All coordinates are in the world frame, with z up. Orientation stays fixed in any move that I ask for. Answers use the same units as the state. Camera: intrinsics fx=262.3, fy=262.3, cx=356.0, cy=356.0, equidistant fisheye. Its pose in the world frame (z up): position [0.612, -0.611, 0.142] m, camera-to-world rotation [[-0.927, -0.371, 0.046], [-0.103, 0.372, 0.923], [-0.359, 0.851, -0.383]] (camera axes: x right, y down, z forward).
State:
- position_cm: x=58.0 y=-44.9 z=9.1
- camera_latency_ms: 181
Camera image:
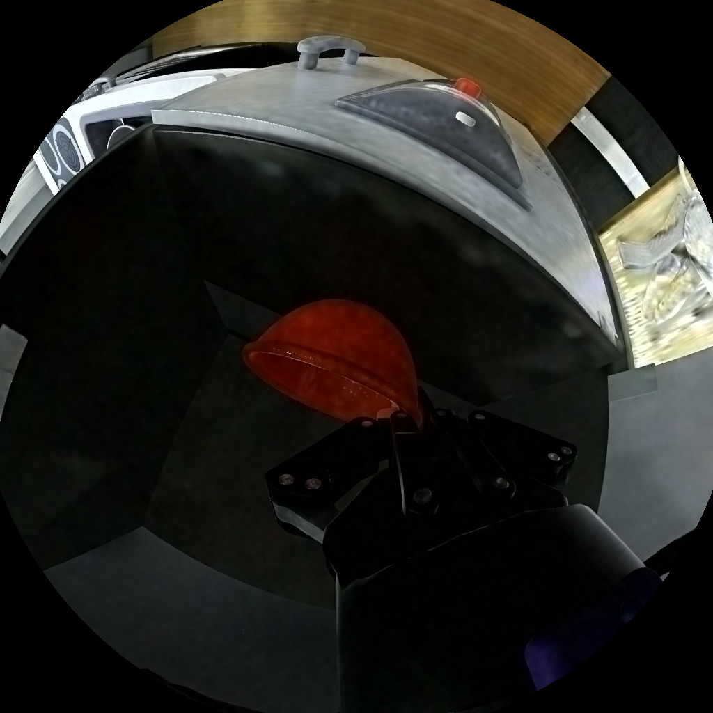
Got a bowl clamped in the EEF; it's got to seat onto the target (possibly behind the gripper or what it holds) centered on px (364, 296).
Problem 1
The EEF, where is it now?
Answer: x=58.0 y=-44.9 z=9.1
